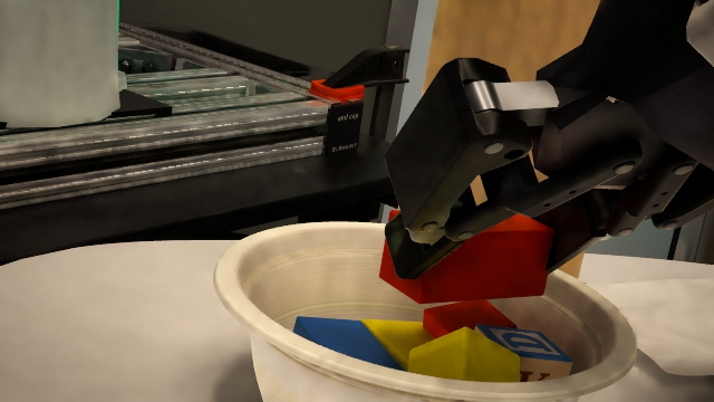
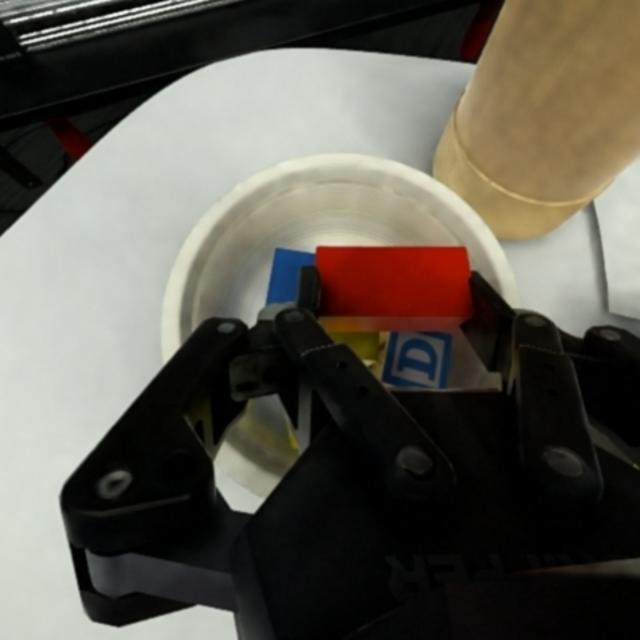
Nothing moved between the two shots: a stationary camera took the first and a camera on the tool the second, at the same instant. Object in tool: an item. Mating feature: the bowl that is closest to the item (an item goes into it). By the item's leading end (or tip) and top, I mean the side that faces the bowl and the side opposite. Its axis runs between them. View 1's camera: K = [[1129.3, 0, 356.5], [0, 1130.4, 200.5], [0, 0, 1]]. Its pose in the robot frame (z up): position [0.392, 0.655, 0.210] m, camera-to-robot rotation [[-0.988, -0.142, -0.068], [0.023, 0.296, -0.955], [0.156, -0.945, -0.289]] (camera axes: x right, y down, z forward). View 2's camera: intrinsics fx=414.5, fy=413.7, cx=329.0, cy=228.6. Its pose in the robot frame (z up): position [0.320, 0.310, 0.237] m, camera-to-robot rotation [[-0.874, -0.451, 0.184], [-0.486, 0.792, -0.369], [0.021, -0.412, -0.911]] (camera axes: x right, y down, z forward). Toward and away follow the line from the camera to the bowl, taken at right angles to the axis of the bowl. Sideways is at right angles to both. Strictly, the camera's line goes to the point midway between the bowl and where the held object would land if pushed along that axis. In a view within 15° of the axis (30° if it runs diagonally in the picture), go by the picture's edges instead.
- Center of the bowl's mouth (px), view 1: (426, 293)
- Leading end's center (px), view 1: (461, 287)
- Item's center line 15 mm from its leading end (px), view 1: (469, 249)
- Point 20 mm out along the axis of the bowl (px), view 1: (435, 243)
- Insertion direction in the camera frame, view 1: [-0.16, 0.94, 0.29]
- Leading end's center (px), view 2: (383, 299)
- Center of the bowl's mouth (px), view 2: (344, 302)
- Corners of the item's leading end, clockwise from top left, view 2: (315, 269), (447, 269), (456, 331), (315, 332)
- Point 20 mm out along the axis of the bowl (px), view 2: (347, 289)
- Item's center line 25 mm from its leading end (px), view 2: (394, 280)
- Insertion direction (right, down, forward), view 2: [-0.02, 0.41, 0.91]
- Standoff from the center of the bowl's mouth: 1 mm
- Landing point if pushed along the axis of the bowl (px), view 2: (383, 300)
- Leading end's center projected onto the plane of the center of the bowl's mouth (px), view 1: (461, 289)

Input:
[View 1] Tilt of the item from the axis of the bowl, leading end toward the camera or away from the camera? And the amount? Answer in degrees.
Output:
Toward, 2.0°

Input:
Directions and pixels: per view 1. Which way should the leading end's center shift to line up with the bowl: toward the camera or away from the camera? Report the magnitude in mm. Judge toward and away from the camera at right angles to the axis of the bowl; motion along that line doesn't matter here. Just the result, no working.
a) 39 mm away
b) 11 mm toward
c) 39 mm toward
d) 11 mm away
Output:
b
